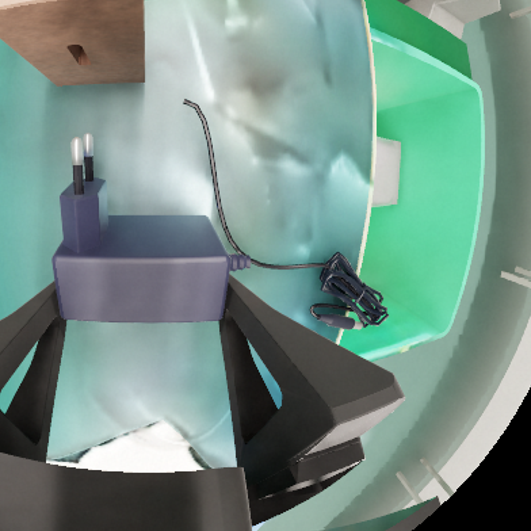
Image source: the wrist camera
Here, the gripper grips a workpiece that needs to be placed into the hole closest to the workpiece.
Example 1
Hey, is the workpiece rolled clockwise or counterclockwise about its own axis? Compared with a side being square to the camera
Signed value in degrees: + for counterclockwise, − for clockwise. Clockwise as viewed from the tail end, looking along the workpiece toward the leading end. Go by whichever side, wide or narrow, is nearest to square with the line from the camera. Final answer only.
12
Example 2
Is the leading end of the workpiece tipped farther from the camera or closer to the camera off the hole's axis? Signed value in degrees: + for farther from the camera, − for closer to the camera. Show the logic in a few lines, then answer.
Leading end at (82, 134)
50 mm back along its center line: (89, 261)
If it were straight, that would be at (86, 270)
The difference has a component of 7.3 px farther from the camera
At about 0.84 px/mm, that's 7.3 / 0.84 = 8.7 mm
Its tail end leans asin(8.7 / 50) = 10° that way, so its leading end points closer to the camera
Answer: -10
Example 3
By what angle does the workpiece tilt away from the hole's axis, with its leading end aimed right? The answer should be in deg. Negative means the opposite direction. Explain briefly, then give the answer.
Leading end at (82, 134)
50 mm back along its center line: (89, 261)
If it were straight, that would be at (86, 270)
The difference has a component of 4.0 px right
At about 2.56 px/mm, that's 4.0 / 2.56 = 1.6 mm
Its tail end leans asin(1.6 / 50) = 2° that way, so its leading end points left
Answer: -2
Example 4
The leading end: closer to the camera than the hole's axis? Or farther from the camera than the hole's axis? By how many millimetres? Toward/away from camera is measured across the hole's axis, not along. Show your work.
Leading end at (82, 134), hole at (80, 56)
Gap along the axis ≈ 31.4 mm
Pushed straight in, it lands at (84, 51)
Its miss has a component of 4.2 px closer to the camera
Scale that way ≈ 0.92 px/mm
Offset = 4.2 / 0.92 = 4.6 mm
Answer: closer, 4.6 mm
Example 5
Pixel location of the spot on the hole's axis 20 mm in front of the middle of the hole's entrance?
(78, 105)
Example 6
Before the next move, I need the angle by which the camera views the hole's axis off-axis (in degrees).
70°
